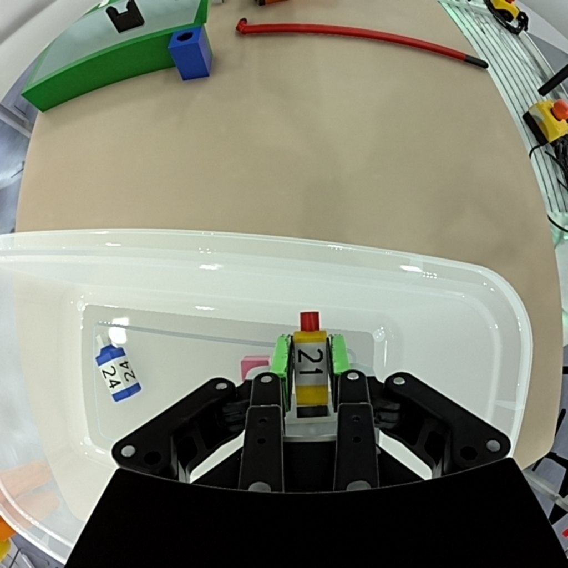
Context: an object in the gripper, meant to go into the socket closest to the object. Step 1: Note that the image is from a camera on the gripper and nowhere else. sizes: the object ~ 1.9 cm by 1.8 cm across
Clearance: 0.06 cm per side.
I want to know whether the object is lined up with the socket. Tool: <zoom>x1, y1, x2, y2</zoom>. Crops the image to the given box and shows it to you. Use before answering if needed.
<zoom>230, 280, 430, 480</zoom>
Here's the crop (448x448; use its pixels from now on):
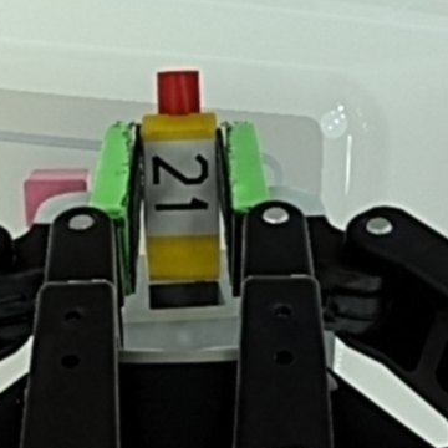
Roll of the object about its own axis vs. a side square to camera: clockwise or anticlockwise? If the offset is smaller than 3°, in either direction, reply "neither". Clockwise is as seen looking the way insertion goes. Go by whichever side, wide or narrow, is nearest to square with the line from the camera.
neither
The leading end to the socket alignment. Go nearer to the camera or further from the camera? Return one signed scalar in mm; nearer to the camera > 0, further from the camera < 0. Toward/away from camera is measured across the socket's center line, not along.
-5.8
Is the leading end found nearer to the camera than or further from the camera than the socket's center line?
nearer
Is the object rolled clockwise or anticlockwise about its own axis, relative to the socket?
clockwise
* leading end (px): (183, 281)
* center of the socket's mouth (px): (185, 294)
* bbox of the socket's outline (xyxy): [148, 280, 226, 309]
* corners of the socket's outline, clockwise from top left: (148, 284), (217, 280), (226, 305), (149, 309)
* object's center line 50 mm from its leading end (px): (178, 94)
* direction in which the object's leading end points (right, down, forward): [0.03, 0.99, -0.15]
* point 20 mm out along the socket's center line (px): (183, 226)
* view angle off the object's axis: 74°
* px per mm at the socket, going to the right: 3.6
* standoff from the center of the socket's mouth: 6.4 mm
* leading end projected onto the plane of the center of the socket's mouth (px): (184, 302)
